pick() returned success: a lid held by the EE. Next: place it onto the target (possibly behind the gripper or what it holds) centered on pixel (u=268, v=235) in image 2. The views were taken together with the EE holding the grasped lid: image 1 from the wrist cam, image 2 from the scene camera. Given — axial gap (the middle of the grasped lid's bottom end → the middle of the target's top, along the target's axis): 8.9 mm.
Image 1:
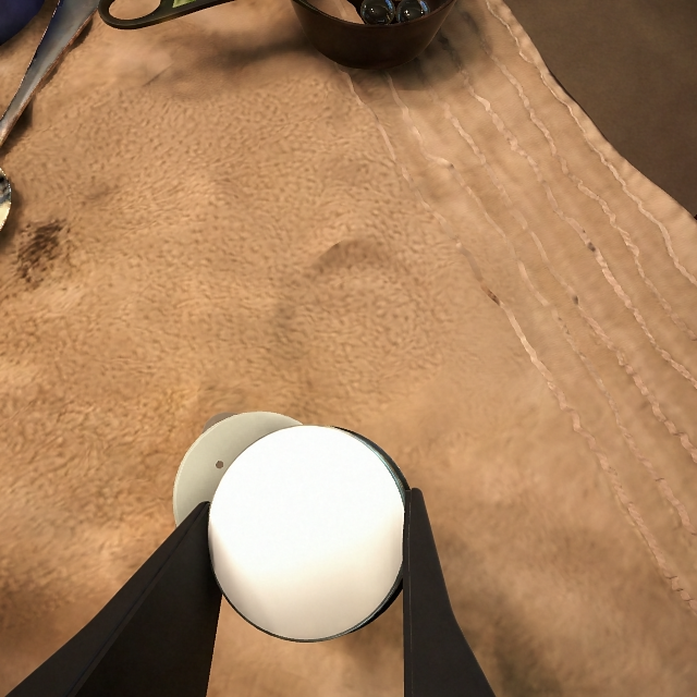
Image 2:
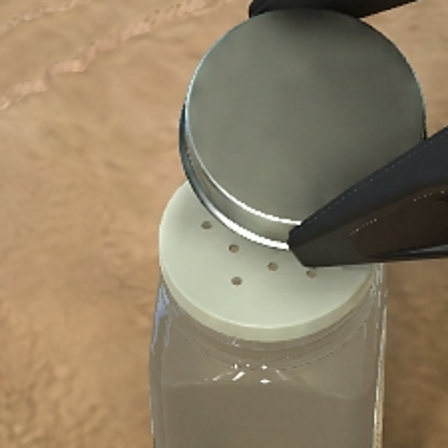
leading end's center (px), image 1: (316, 527)
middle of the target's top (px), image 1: (256, 492)
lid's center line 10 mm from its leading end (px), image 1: (304, 528)
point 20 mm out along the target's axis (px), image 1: (248, 486)
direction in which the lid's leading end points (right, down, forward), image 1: [0.18, 0.26, 0.95]
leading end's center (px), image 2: (303, 137)
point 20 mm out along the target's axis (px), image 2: (266, 167)
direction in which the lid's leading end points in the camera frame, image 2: [-0.09, 0.45, 0.89]
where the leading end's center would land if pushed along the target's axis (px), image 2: (303, 167)
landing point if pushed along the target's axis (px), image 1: (316, 527)

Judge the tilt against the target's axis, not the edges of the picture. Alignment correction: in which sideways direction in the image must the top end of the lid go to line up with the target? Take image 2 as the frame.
Left

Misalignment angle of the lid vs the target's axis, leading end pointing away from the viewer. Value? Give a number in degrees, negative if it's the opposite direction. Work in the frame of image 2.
13

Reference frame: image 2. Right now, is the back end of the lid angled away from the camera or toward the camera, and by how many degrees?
Toward the camera, 13 degrees

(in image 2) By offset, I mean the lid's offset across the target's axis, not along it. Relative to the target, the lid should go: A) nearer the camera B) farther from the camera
A

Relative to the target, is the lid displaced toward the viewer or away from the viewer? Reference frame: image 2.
Away from the viewer

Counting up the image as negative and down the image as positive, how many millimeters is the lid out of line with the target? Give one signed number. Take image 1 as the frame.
+8 mm

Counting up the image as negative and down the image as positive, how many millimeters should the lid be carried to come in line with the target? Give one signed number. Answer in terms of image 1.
-8 mm
